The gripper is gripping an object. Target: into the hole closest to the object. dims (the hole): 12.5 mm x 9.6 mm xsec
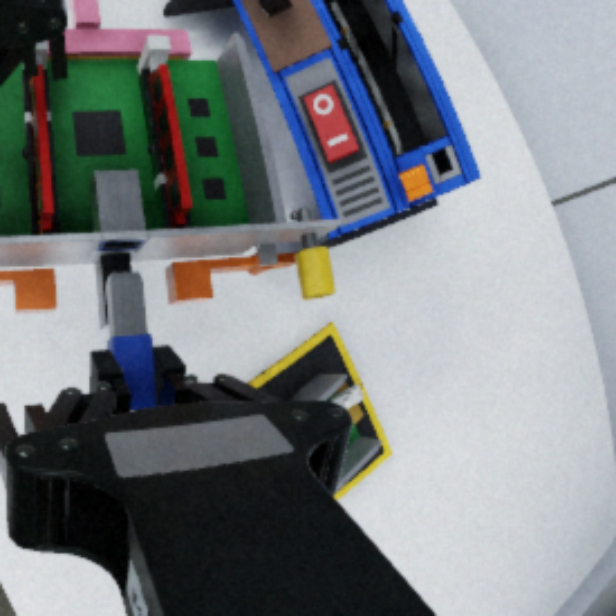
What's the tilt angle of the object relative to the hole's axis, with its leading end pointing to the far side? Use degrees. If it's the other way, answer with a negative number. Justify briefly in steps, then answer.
If it were straight, the object would be seen about 79° from end-on
It's seen about 77° from end-on
Its rear end leans 79 - 77 = 2° to the near side, so its leading end points to the far side
Answer: 2
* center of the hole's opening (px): (120, 246)
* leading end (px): (123, 274)
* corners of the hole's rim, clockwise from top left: (106, 243), (140, 241), (134, 248), (101, 250)
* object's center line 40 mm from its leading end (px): (131, 384)
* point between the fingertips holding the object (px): (129, 370)
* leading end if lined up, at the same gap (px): (123, 276)
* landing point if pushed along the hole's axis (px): (120, 243)
